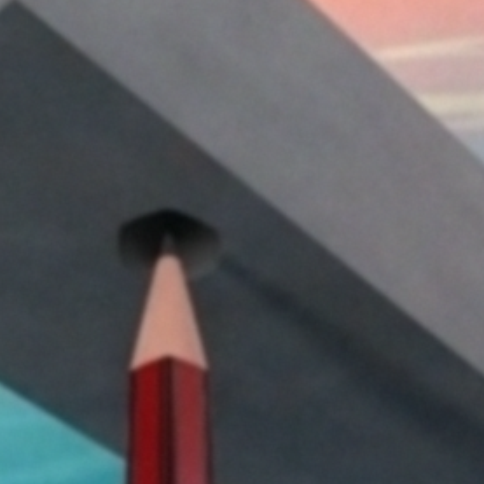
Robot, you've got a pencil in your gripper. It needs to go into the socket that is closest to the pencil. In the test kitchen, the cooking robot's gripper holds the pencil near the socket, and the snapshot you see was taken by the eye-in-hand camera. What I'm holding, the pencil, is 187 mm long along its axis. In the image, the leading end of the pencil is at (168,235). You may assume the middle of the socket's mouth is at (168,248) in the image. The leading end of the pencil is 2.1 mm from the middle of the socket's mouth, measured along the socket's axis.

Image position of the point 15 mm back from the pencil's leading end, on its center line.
(168,349)
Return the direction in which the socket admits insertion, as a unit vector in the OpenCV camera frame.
[0.08, -0.62, 0.78]
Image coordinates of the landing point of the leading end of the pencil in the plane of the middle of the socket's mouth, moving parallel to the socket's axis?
(170,219)
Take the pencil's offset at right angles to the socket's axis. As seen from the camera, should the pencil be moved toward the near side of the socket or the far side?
far
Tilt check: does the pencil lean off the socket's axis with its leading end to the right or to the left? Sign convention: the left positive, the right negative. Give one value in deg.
+4
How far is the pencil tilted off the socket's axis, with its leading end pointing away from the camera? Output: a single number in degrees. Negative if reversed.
+7
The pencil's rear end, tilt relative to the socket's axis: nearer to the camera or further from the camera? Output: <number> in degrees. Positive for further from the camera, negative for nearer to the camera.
-7
